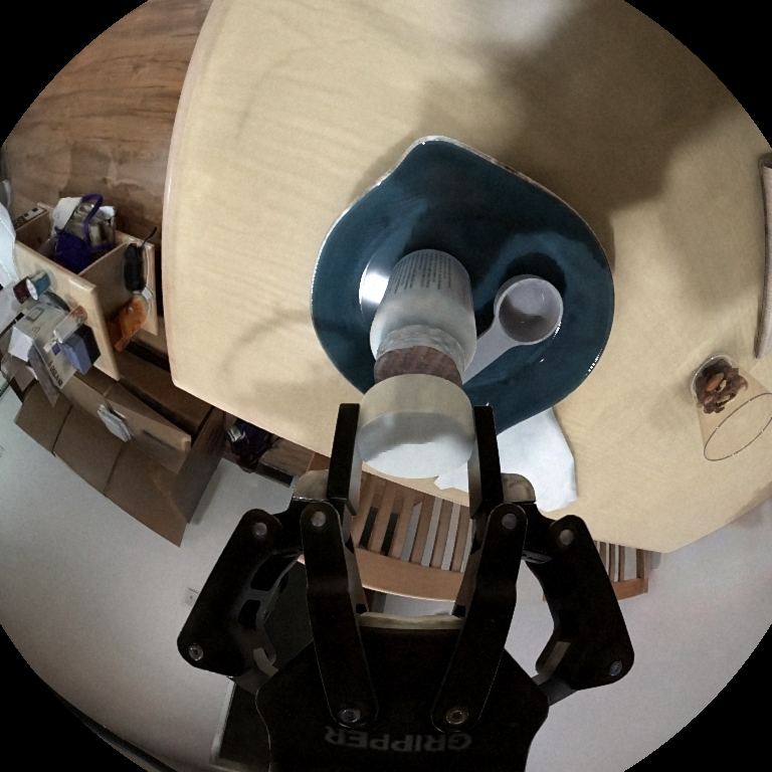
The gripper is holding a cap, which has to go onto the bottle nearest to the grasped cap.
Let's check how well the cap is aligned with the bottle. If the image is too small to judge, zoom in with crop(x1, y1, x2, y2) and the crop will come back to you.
crop(340, 310, 520, 490)
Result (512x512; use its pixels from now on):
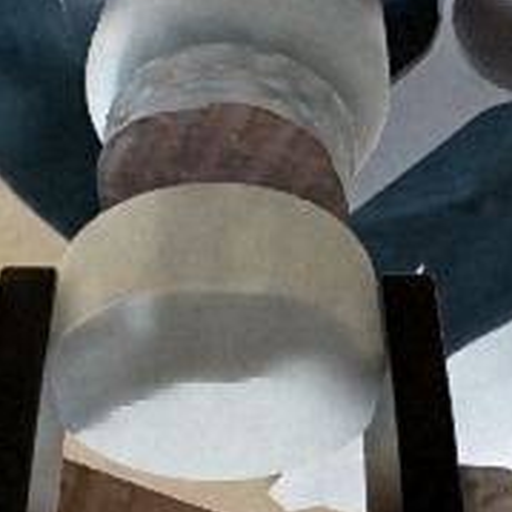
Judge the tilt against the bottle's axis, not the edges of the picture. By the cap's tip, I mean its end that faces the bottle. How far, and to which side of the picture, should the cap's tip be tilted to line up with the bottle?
5.6° to the right
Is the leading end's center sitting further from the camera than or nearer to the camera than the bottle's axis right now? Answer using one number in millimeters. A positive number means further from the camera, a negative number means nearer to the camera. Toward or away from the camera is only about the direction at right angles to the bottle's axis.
6
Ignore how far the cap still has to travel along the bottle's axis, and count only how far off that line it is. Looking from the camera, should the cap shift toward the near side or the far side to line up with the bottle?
Near side
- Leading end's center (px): [216, 299]
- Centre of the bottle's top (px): [223, 204]
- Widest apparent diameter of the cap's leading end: 317 px
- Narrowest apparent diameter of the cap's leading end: 208 px
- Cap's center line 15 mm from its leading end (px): [214, 389]
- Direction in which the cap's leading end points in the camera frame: [0.07, -0.70, 0.71]
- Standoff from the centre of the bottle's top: 13 mm
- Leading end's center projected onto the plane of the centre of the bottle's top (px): [225, 233]
